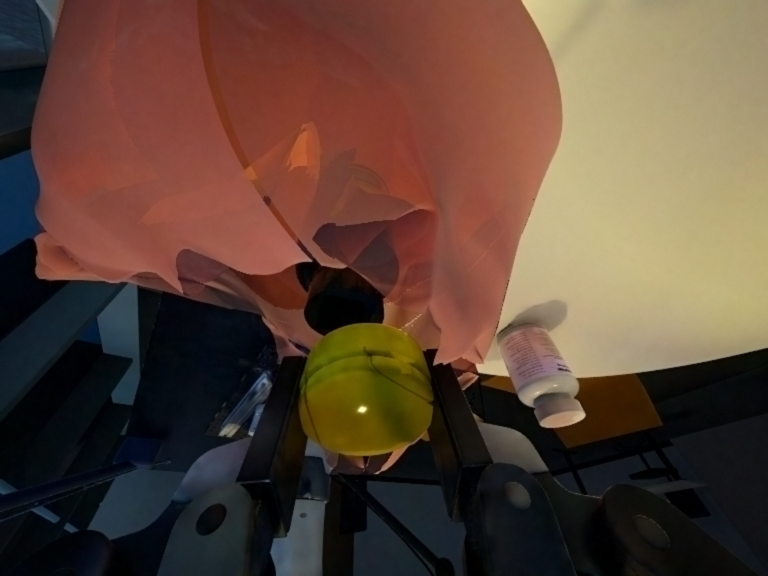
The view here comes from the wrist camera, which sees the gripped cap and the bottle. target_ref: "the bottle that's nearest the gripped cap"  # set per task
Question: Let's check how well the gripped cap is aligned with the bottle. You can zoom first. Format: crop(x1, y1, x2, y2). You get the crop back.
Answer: crop(240, 240, 480, 480)
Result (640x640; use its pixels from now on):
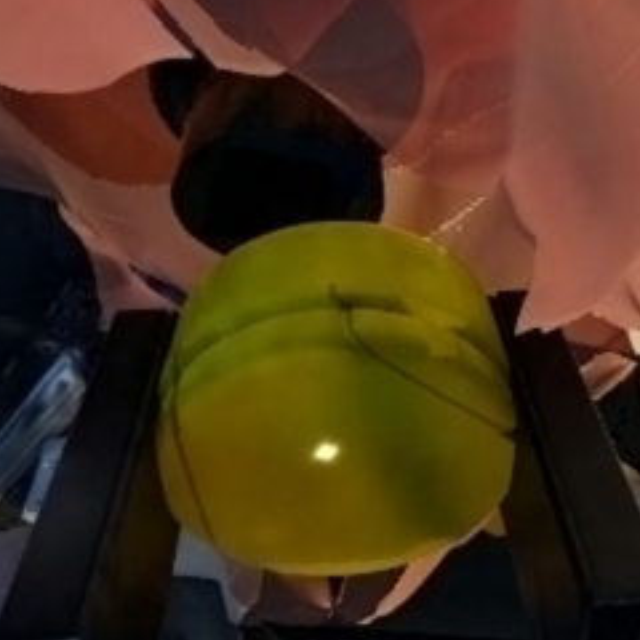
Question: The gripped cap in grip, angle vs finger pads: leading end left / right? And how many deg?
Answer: Right, 1°
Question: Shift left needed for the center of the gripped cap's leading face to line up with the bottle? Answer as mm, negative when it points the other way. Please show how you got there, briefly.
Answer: Leading end at (338, 350), bottle at (279, 204)
Gap along the axis ≈ 26.5 mm
Pushed straight on, it lands at (338, 189)
Its miss has a component of 58.5 px right
Scale that way ≈ 6.59 px/mm
Offset = 58.5 / 6.59 = 8.9 mm
So: 8.9
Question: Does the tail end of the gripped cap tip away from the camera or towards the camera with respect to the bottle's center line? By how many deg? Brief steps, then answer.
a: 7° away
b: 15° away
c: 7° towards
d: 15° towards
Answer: If it were straight, the gripped cap would be seen about 61° from end-on
It's seen about 46° from end-on
Its tail end leans 61 - 46 = 15° towards the camera, so its leading end points away from the camera
So: d
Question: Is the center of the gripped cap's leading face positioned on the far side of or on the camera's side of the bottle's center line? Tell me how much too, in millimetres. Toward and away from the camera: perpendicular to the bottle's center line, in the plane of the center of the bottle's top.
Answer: Camera's side, 3.7 mm
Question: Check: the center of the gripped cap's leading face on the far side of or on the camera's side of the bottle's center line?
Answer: Camera's side
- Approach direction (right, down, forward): [-0.05, -0.69, 0.72]
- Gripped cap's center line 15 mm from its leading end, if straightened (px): (338, 475)
